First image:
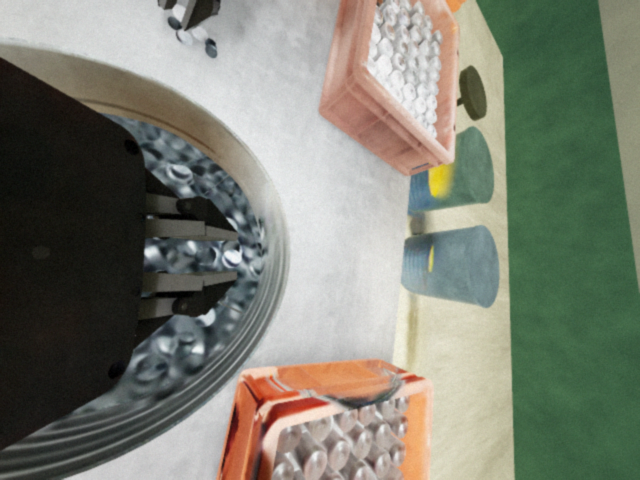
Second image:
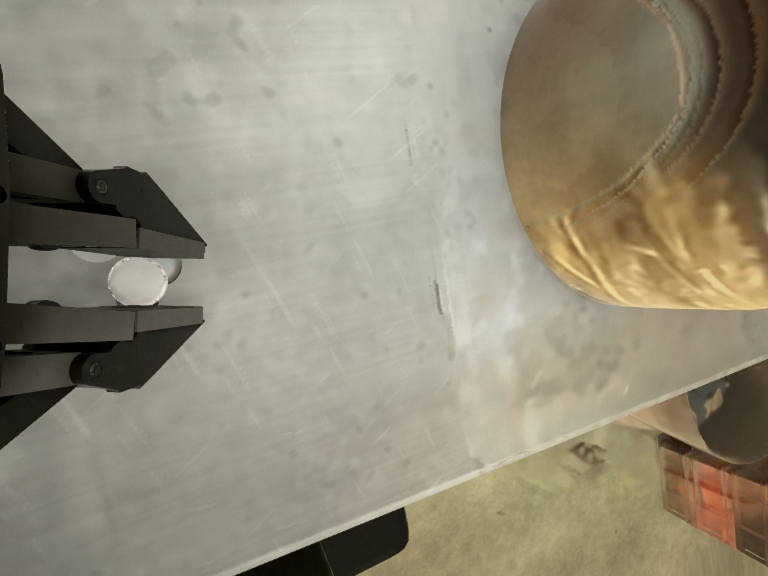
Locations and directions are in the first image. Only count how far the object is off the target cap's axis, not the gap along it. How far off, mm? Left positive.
4.2 mm
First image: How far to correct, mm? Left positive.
-4.2 mm
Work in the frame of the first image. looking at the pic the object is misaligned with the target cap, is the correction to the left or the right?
to the right
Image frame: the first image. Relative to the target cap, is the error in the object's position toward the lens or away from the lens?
Away from the lens
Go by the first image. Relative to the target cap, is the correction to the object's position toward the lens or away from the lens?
Toward the lens
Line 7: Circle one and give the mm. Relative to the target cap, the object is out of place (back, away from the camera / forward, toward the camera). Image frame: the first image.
Back, away from the camera, 5.9 mm
